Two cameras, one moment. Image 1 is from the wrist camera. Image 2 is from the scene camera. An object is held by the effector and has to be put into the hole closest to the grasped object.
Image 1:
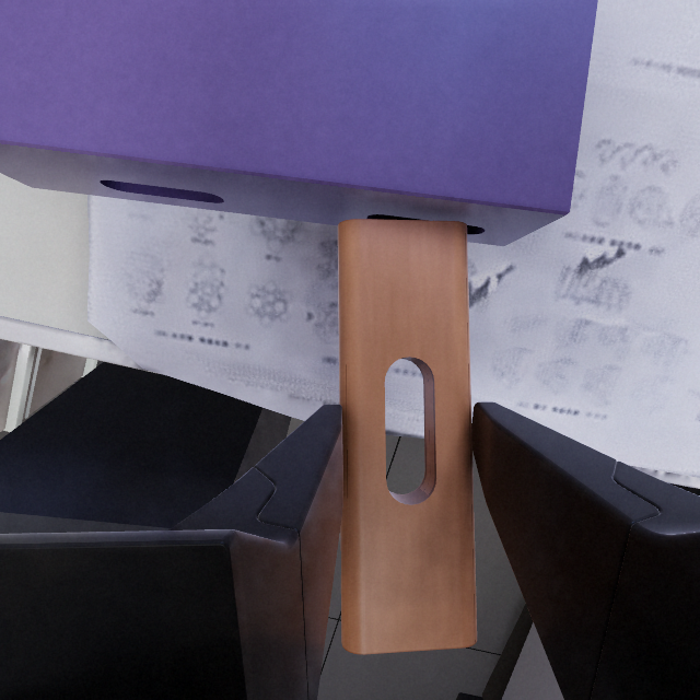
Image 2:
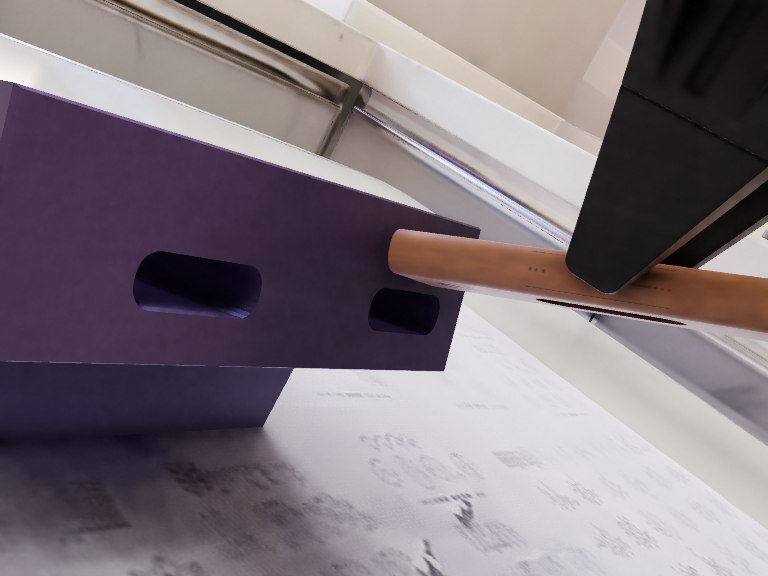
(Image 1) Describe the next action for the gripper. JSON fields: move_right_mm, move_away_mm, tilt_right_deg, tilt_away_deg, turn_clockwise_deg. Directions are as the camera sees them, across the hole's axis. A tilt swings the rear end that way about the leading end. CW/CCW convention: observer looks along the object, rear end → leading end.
{"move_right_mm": 5.3, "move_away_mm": 13.9, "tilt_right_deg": -8, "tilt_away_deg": 5, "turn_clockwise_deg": -4}
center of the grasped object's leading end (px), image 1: (402, 226)
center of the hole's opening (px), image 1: (425, 224)
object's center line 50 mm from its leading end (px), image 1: (406, 453)
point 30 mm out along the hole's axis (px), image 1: (410, 344)
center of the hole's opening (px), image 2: (406, 312)
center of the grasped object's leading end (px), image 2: (417, 258)
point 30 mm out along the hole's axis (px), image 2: (516, 347)
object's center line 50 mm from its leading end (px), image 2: (640, 292)
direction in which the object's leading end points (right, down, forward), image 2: [-0.87, -0.15, 0.47]
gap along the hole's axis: 4.0 mm
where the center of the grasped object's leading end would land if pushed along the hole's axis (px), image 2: (403, 255)
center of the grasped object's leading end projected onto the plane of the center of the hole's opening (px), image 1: (404, 208)
